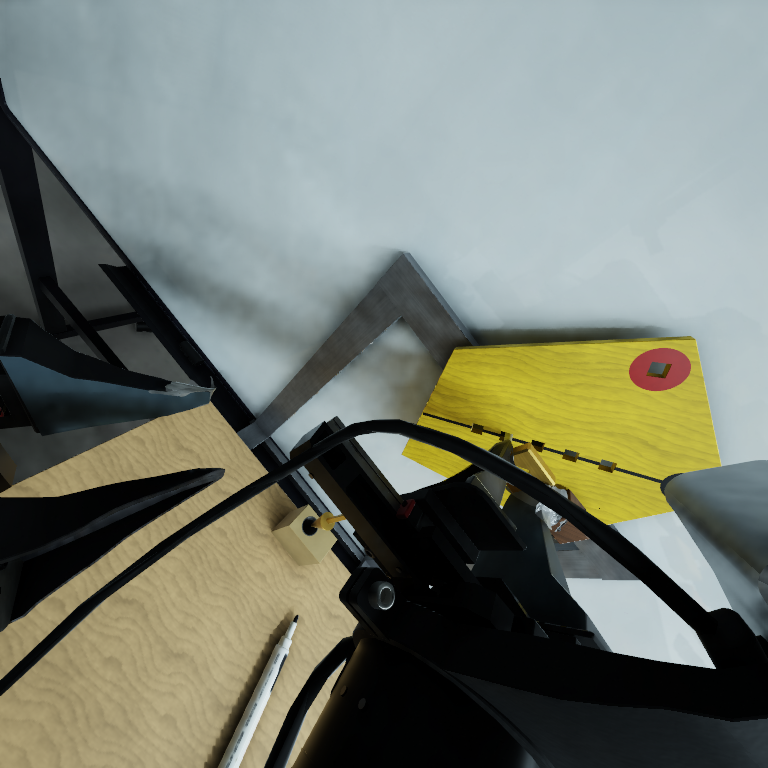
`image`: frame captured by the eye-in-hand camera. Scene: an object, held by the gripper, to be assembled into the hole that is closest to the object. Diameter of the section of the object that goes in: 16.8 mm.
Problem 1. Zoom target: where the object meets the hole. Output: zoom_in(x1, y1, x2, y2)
zoom_in(270, 480, 370, 580)
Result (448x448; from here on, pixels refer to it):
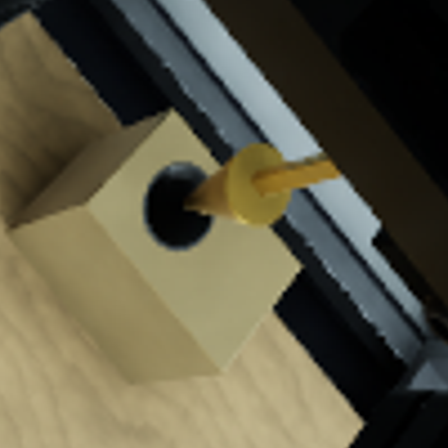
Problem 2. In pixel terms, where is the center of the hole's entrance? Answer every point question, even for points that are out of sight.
(180, 206)
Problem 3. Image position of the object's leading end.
(186, 203)
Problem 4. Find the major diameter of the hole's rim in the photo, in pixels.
81
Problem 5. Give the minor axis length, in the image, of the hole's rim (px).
67
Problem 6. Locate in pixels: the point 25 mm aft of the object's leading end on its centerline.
(239, 189)
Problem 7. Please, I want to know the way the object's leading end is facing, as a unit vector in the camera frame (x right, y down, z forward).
[-0.63, 0.44, 0.64]
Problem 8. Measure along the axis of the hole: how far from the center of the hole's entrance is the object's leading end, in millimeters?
7.7 mm
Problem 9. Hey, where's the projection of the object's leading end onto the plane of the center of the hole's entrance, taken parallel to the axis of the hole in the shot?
(171, 208)
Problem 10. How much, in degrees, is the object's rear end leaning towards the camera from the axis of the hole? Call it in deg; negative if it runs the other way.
-1
